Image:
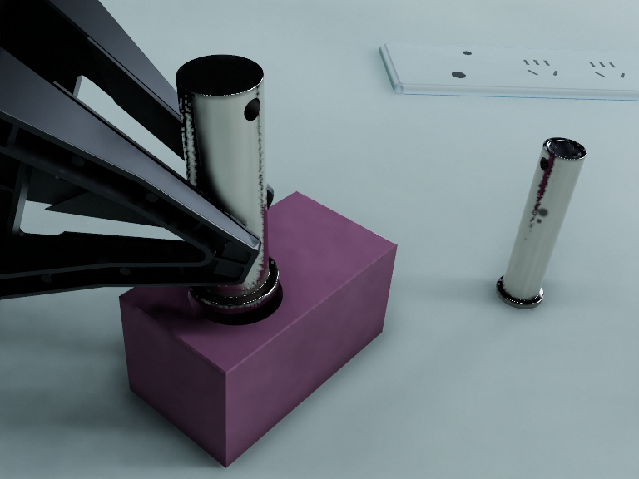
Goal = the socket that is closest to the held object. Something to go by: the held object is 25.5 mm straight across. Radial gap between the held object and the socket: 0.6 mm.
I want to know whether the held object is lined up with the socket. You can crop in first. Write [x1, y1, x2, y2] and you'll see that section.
[50, 0, 410, 360]
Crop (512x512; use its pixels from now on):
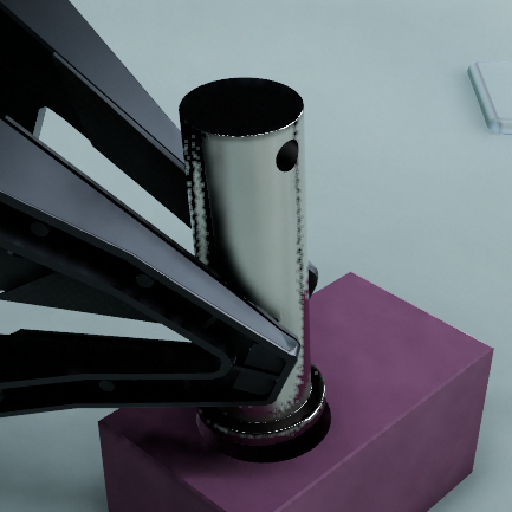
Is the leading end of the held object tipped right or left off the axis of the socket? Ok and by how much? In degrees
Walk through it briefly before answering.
Leading end at (261, 400)
50 mm back along its center line: (246, 183)
If it were straight, that would be at (263, 177)
The difference has a component of 16.2 px left
At about 5.99 px/mm, that's 16.2 / 5.99 = 2.7 mm
Its upper end leans asin(2.7 / 50) = 3° that way, so its leading end points right
=> 3° right
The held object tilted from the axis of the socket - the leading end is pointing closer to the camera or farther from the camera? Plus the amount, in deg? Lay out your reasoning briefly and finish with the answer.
Leading end at (261, 400)
50 mm back along its center line: (246, 183)
If it were straight, that would be at (263, 177)
The difference has a component of 6.2 px closer to the camera
At about 2.94 px/mm, that's 6.2 / 2.94 = 2.1 mm
Its upper end leans asin(2.1 / 50) = 2° that way, so its leading end points farther from the camera
=> 2° farther
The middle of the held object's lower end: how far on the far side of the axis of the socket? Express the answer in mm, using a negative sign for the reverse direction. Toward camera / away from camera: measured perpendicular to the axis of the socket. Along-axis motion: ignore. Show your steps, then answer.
Leading end at (261, 400), socket at (264, 415)
Gap along the axis ≈ 3.7 mm
Pushed straight in, it lands at (261, 414)
Its miss has a component of 1.3 px farther from the camera
Scale that way ≈ 3.35 px/mm
Offset = 1.3 / 3.35 = 0.4 mm
=> 0.4
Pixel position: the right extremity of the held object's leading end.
(326, 398)
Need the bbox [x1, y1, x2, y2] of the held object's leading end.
[196, 358, 326, 447]
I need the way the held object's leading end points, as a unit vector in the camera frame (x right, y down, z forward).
[-0.02, 0.76, 0.65]
